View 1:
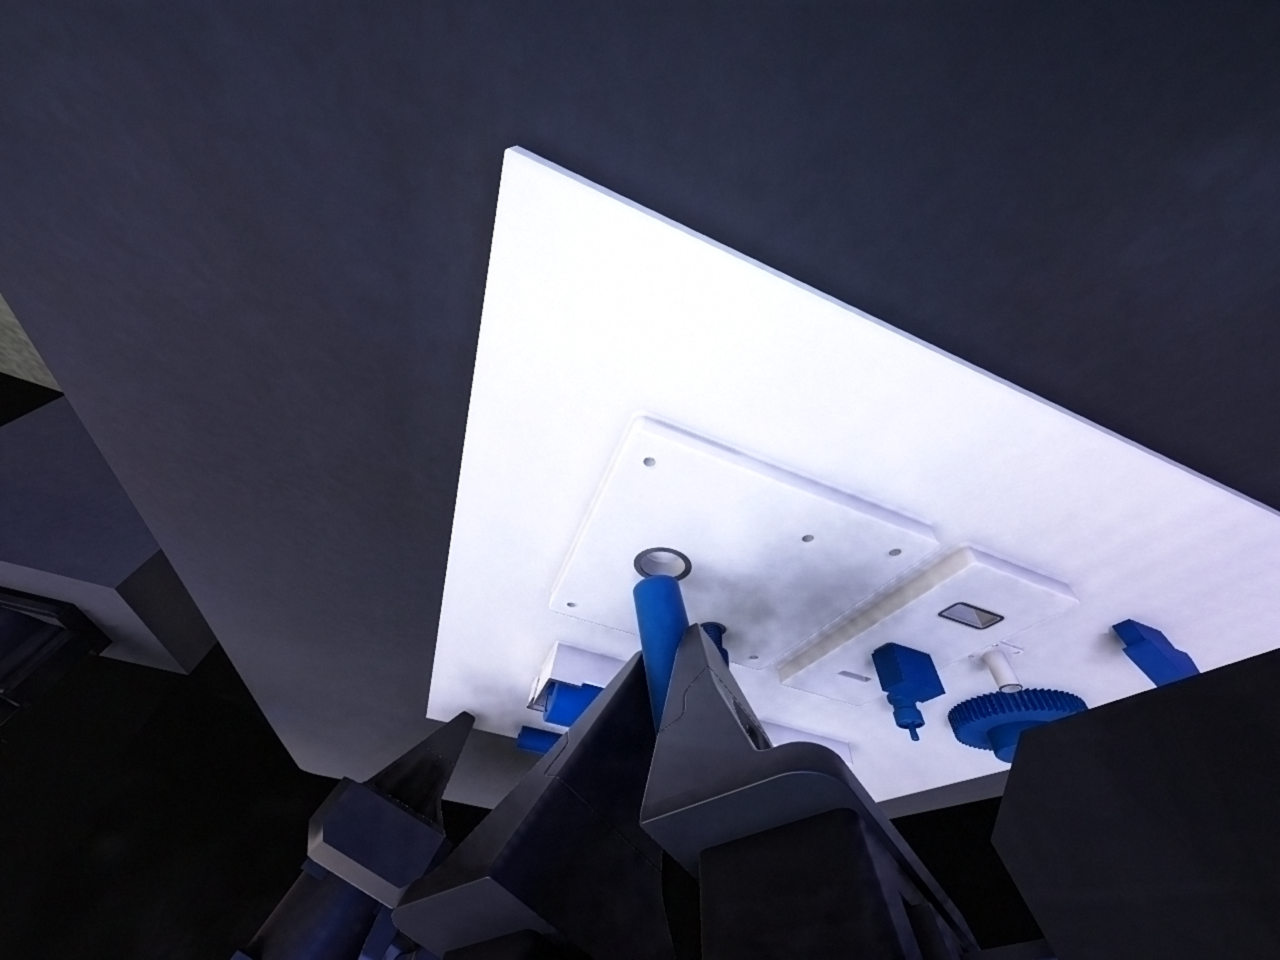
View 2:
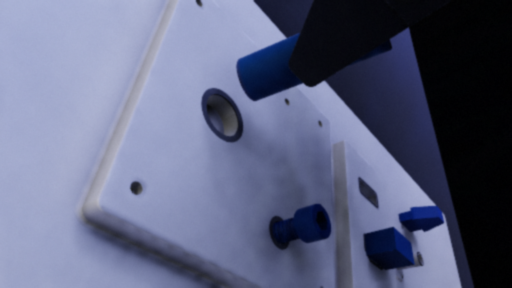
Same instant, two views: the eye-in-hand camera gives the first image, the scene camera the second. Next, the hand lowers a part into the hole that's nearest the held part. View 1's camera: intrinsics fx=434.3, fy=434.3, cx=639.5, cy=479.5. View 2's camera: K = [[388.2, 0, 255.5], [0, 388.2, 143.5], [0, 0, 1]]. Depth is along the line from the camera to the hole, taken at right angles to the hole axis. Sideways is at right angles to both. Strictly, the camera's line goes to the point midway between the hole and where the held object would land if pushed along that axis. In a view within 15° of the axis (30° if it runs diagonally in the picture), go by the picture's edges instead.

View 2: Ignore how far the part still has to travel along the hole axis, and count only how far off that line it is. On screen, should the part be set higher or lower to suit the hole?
lower
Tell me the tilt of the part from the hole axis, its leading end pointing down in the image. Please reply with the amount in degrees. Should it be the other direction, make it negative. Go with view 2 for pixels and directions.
-8
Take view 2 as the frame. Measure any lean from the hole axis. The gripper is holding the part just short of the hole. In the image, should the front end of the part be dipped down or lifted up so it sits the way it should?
down
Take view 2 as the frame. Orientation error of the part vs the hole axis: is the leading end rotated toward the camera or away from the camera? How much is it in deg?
12° toward
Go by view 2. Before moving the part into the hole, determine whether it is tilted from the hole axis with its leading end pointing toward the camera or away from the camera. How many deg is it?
12° toward
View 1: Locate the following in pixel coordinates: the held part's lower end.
[655, 587]
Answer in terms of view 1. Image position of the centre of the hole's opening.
[662, 565]
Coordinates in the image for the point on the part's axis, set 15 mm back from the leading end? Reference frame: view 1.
[664, 627]
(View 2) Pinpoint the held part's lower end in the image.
[246, 80]
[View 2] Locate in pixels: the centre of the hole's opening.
[223, 114]
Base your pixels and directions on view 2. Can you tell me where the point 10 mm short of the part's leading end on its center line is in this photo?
[271, 70]
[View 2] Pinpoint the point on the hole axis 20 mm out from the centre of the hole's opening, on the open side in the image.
[264, 92]
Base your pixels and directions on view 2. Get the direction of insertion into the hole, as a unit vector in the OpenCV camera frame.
[-0.76, 0.35, 0.55]
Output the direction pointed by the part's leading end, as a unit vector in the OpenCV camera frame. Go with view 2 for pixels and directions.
[-0.89, 0.30, 0.35]
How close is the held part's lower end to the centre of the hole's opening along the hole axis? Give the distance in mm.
14.6 mm
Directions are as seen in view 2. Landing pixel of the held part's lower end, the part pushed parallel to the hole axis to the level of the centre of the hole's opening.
[218, 97]
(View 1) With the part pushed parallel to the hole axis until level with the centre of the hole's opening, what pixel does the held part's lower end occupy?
[658, 554]
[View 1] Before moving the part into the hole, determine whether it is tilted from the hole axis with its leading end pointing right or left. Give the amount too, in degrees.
14° left
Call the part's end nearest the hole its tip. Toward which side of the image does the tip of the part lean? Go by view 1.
Left
